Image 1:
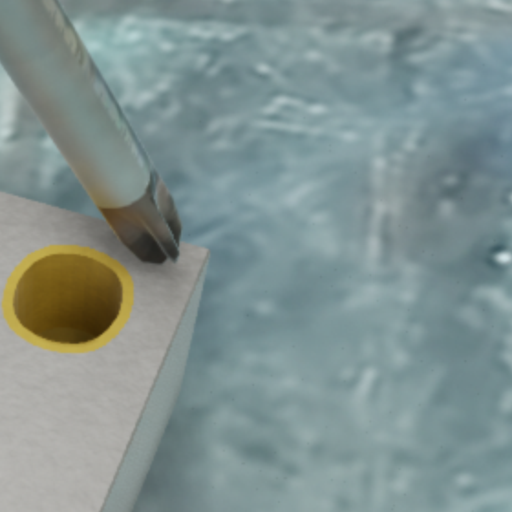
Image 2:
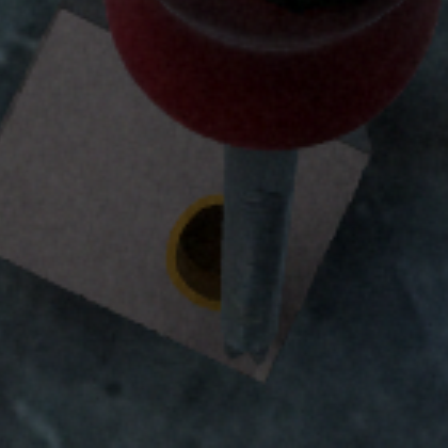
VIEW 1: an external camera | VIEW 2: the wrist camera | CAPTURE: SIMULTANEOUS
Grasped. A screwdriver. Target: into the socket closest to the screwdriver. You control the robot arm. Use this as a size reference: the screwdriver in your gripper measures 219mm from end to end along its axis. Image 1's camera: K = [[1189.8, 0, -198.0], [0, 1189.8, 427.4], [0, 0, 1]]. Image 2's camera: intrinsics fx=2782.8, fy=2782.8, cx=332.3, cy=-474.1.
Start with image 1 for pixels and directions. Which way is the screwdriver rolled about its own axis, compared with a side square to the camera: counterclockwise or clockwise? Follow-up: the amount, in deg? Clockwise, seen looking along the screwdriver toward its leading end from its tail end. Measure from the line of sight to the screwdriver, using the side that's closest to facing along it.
clockwise, 31 degrees

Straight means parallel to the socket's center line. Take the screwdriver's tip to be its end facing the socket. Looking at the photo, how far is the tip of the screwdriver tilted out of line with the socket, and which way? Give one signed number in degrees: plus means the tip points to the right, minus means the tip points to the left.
23°

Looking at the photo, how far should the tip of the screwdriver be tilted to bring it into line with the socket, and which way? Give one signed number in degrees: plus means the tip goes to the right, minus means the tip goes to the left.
-23°

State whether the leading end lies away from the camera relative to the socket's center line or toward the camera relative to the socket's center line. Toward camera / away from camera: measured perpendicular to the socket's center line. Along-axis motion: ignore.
away

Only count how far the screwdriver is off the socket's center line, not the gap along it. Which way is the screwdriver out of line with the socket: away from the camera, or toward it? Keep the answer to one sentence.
It is out of line away from the camera.

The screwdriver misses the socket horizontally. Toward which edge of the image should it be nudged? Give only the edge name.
left

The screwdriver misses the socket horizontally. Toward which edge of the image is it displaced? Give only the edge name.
right
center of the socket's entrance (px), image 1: [67, 297]
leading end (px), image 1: [169, 256]
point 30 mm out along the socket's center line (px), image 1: [76, 78]
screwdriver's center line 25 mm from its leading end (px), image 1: [70, 97]
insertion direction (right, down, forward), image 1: [0.17, 0.45, 0.88]
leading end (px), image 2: [247, 348]
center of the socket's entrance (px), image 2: [224, 253]
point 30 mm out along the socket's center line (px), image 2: [220, 314]
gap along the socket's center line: 2 mm
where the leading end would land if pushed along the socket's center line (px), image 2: [247, 344]
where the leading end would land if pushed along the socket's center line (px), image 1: [167, 267]
